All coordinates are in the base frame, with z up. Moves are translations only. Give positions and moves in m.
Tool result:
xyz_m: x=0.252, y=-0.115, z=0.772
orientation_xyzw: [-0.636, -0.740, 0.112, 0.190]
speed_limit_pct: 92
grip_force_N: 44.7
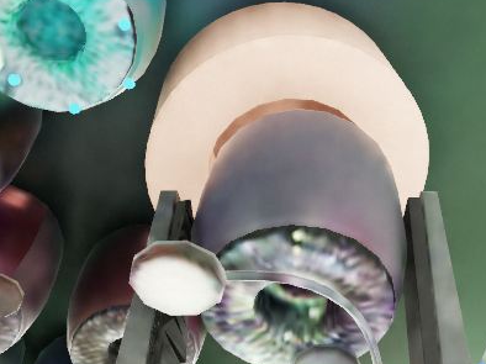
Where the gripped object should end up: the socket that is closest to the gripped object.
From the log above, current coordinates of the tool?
x=0.252, y=-0.115, z=0.772
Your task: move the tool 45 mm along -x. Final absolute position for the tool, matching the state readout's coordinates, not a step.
x=0.207, y=-0.115, z=0.772
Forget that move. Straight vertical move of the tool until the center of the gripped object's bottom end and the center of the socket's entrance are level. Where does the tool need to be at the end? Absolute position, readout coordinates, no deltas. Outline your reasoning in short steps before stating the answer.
Now at x=0.252, y=-0.115, z=0.772
Move by x=0.000, y=0.000, z=-0.021
x: 0.252 + 0.000 = 0.252
y: -0.115 + 0.000 = -0.115
z: 0.772 - 0.021 = 0.751
So: x=0.252, y=-0.115, z=0.751
